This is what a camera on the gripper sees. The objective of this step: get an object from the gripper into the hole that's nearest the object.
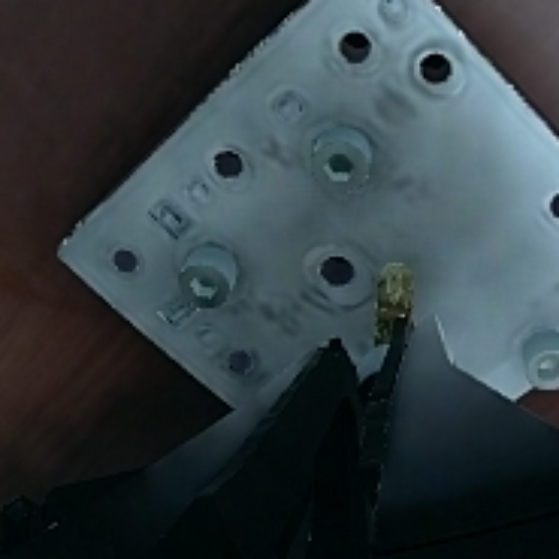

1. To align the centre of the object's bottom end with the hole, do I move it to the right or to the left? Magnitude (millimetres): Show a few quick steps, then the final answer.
Leading end at (395, 275), hole at (337, 271)
Gap along the axis ≈ 9.4 mm
Pushed straight in, it lands at (396, 255)
Its miss has a component of 56.9 px to the right
Scale that way ≈ 4.26 px/mm
Offset = 56.9 / 4.26 = 13.4 mm
Answer: left, 13.4 mm
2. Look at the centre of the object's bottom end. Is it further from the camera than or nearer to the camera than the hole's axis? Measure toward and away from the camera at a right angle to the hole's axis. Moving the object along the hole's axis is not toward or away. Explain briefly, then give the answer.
Leading end at (395, 275), hole at (337, 271)
Gap along the axis ≈ 9.4 mm
Pushed straight in, it lands at (396, 255)
Its miss has a component of 23.0 px nearer to the camera
Scale that way ≈ 3.67 px/mm
Offset = 23.0 / 3.67 = 6.3 mm
Answer: nearer
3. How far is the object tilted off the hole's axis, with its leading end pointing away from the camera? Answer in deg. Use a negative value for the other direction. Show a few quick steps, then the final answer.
If it were straight, the object would be seen about 31° from end-on
It's seen about 30° from end-on
Its tail end leans 31 - 30 = 1° nearer to the camera, so its leading end points further from the camera
Answer: +1
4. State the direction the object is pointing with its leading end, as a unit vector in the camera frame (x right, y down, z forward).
[0.05, -0.30, 0.95]
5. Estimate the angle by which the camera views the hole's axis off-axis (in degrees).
31°
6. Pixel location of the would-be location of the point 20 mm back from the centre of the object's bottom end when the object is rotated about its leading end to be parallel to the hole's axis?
(392, 325)
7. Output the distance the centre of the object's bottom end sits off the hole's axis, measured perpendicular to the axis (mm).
14.7 mm
